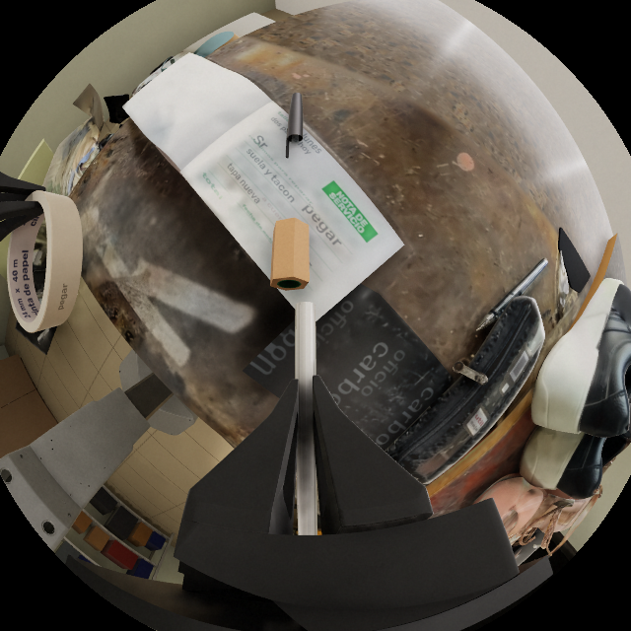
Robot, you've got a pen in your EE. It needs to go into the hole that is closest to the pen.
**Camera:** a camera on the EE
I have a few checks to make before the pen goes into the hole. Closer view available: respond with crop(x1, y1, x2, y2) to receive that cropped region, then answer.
crop(230, 260, 340, 370)
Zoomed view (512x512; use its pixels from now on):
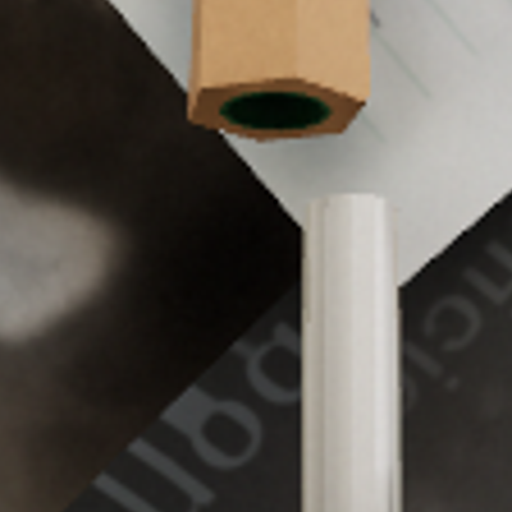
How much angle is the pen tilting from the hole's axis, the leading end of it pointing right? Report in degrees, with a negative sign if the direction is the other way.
0
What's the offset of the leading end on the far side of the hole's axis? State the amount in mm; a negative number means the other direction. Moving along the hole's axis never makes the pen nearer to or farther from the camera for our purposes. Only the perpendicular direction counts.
-2.4
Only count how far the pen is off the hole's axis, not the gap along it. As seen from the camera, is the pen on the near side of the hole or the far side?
near
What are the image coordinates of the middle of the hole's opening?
(275, 111)
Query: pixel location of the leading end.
(351, 207)
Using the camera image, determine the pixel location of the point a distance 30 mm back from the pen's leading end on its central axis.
(351, 489)
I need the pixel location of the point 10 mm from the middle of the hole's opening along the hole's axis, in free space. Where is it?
(273, 197)
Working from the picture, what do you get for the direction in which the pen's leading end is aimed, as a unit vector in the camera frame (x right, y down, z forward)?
[-0.01, -0.97, 0.24]
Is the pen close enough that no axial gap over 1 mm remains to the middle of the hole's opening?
no
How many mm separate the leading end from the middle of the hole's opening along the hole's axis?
11.9 mm
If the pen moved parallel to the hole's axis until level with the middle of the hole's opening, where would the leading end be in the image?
(351, 104)
